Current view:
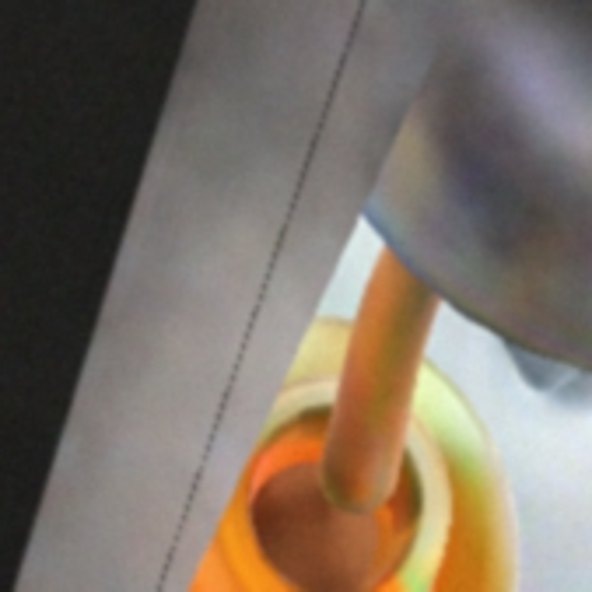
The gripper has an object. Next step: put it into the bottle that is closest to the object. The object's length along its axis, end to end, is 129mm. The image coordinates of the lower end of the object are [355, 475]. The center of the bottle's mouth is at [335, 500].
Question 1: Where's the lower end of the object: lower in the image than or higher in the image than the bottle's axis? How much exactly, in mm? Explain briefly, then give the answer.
Bottom at [355, 475], bottle at [335, 500]
Gap along the axis ≈ 0.2 mm
Pushed straight in, it lands at [355, 475]
Its miss has a component of 25.4 px up in the image
Scale that way ≈ 12.6 px/mm
Offset = 25.4 / 12.6 = 2.0 mm
Final answer: Higher, 2.0 mm
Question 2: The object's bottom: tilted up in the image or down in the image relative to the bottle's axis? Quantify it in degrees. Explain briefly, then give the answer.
Bottom at [355, 475]
50 mm back along its center line: [472, 263]
If it were straight, that would be at [466, 320]
The difference has a component of 57.9 px up in the image
At about 14.96 px/mm, that's 57.9 / 14.96 = 3.9 mm
Its back end leans asin(3.9 / 50) = 4° that way, so its bottom points down in the image
Final answer: Down, 4°
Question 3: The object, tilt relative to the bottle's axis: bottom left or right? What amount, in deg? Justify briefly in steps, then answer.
Bottom at [355, 475]
50 mm back along its center line: [472, 263]
If it were straight, that would be at [466, 320]
The difference has a component of 6.7 px right
At about 14.32 px/mm, that's 6.7 / 14.32 = 0.5 mm
Its back end leans asin(0.5 / 50) = 1° that way, so its bottom points left
Final answer: Left, 1°
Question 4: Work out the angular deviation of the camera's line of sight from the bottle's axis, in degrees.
13°
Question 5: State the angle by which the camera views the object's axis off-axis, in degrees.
18°
